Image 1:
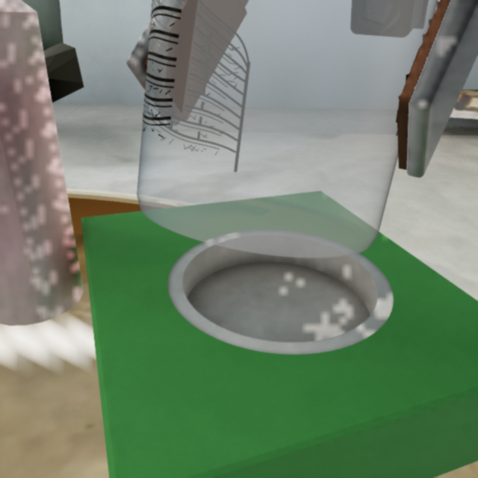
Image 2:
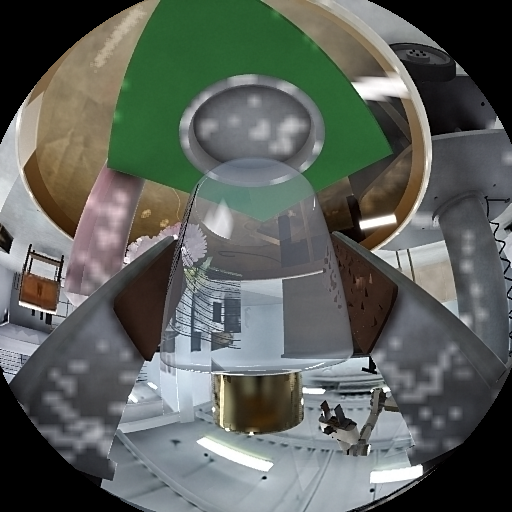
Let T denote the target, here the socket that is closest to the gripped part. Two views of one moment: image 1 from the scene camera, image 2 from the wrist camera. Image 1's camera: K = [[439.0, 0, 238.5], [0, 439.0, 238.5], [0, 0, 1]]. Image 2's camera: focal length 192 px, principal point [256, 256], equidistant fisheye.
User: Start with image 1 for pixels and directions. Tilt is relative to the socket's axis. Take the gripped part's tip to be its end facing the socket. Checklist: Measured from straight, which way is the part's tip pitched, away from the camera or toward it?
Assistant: The tip is pitched 10° toward the camera.
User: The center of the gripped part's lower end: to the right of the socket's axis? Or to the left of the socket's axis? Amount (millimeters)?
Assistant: 8.5 mm left
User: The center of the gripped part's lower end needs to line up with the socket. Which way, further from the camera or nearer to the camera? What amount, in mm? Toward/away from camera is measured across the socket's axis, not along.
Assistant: 18.8 mm further
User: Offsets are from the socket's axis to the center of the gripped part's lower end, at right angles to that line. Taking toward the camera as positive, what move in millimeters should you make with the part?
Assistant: -18.8 mm
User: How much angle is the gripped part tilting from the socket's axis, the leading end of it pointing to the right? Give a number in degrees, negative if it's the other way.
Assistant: -6
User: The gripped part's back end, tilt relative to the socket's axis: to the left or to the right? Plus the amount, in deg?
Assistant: 6° right
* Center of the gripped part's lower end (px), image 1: [255, 219]
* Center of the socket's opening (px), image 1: [278, 278]
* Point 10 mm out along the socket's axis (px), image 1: [280, 253]
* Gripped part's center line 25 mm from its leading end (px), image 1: [270, 129]
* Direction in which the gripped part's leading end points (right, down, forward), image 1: [-0.15, 0.94, 0.30]
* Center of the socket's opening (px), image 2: [251, 142]
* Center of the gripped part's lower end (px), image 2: [253, 210]
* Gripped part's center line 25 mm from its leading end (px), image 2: [254, 250]
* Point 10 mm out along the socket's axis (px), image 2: [251, 153]
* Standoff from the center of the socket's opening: 30.8 mm
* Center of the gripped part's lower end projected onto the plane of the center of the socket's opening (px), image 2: [253, 168]
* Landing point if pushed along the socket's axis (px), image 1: [251, 308]
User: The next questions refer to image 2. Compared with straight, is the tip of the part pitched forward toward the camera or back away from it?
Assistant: The tip is pitched back away from the camera.
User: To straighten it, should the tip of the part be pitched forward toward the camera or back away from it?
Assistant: The tip should be pitched forward toward the camera.
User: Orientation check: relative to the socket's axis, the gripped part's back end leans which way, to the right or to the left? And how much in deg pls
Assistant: 1° right
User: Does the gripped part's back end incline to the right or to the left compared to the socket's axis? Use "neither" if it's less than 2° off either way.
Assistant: neither
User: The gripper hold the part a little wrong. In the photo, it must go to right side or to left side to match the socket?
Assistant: Left side
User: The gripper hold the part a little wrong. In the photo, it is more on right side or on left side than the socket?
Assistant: Right side
